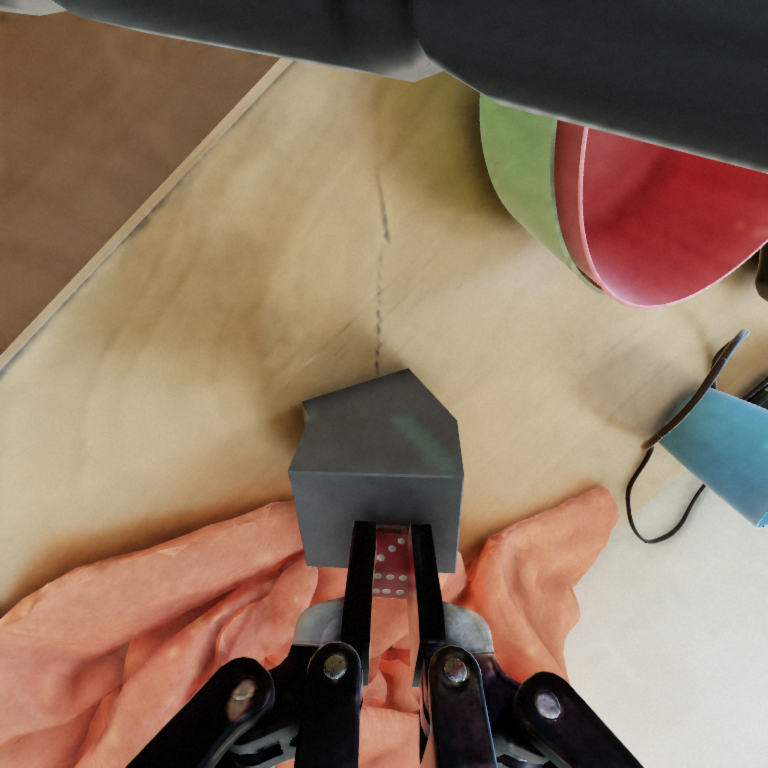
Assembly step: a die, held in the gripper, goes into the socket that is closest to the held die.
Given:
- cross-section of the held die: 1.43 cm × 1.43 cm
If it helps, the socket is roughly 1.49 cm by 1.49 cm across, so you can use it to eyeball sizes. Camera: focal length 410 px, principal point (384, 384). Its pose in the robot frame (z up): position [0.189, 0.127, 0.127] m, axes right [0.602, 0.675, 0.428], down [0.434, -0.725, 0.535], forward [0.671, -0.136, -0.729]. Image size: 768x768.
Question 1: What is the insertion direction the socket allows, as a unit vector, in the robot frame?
[0.40, 0.30, -0.86]
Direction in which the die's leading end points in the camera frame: [0.00, -0.49, 0.87]
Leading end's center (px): (388, 546)

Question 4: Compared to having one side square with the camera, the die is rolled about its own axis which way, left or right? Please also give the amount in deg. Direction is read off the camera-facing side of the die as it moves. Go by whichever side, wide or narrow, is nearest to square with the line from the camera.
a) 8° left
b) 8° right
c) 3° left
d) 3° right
b
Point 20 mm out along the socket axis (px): (375, 598)
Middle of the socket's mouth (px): (380, 543)

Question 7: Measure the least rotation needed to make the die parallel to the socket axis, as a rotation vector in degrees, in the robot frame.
[4, -2, 1]

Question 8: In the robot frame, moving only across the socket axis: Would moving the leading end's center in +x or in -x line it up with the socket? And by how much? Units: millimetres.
1.8 mm -x

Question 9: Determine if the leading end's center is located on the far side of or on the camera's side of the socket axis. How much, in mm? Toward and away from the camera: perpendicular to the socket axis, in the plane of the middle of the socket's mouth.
0.3 mm to the far side

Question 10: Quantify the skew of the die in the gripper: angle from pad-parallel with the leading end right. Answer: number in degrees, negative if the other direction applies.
0
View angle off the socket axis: 52°
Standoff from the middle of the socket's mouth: 0.9 mm

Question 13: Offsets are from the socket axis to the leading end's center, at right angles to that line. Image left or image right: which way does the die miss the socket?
Image right

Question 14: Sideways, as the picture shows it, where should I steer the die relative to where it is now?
Further left
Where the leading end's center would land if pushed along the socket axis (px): (388, 544)

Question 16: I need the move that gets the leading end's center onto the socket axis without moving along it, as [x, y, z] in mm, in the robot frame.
[-1.8, -1.4, -1.3]

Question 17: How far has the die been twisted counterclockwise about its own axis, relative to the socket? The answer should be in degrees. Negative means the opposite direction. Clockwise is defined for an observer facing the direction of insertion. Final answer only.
-9

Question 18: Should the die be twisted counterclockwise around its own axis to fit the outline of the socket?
Yes
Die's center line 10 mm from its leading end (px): (388, 572)

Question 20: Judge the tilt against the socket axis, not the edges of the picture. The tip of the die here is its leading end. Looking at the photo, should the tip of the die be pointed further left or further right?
It should be pointed further right.
